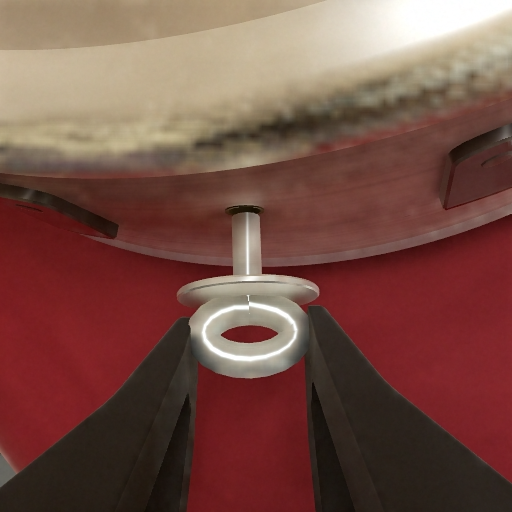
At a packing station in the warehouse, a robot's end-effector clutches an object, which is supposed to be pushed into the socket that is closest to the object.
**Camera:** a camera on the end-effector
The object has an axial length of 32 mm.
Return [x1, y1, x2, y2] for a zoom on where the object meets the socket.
[130, 180, 330, 380]
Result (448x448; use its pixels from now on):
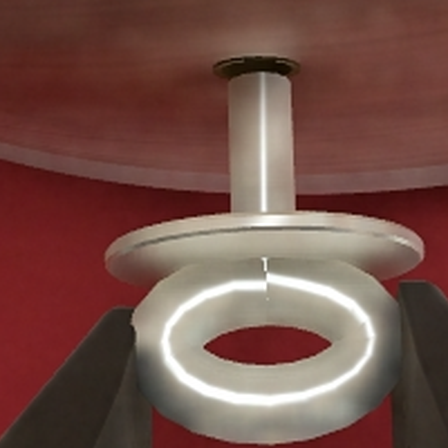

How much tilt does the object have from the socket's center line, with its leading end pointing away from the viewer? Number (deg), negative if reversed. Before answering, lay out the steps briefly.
If it were straight, the object would be seen about 76° from end-on
It's seen about 70° from end-on
Its rear end leans 76 - 70 = 6° toward the viewer, so its leading end points away from the viewer
Answer: +6

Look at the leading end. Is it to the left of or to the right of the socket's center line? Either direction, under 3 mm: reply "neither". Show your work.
Leading end at (259, 83), socket at (256, 71)
Gap along the axis ≈ 1.1 mm
Pushed straight in, it lands at (258, 71)
Its miss has a component of 2.2 px to the right
Scale that way ≈ 11.2 px/mm
Offset = 2.2 / 11.2 = 0.2 mm
Answer: neither

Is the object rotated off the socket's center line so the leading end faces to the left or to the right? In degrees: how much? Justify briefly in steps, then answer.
Leading end at (259, 83)
30 mm back along its center line: (270, 424)
If it were straight, that would be at (266, 426)
The difference has a component of 3.9 px to the right
At about 11.91 px/mm, that's 3.9 / 11.91 = 0.3 mm
Its rear end leans asin(0.3 / 30) = 1° that way, so its leading end points to the left
Answer: Left, 1°
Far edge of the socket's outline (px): (256, 80)
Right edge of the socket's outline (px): (292, 70)
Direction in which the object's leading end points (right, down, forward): [-0.04, -0.96, 0.28]
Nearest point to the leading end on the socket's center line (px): (256, 83)
